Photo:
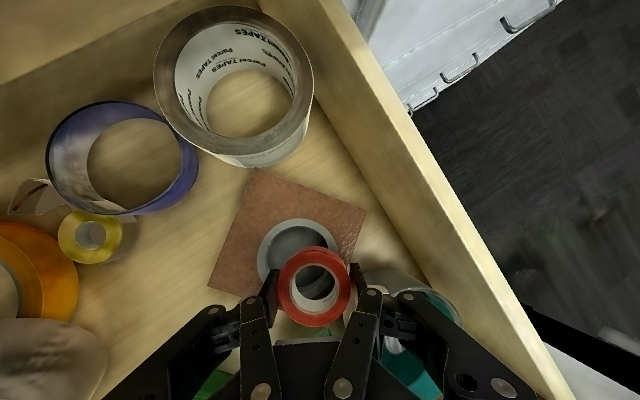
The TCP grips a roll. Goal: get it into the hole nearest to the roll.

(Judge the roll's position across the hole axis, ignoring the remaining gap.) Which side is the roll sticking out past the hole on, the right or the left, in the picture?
right

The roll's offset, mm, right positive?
10.7 mm

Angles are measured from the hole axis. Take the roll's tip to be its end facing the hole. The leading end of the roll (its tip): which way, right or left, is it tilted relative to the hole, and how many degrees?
Right, 7°

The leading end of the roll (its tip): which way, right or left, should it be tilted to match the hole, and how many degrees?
Left, 7°

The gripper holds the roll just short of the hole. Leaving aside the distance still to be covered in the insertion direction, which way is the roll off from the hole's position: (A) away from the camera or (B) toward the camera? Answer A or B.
A
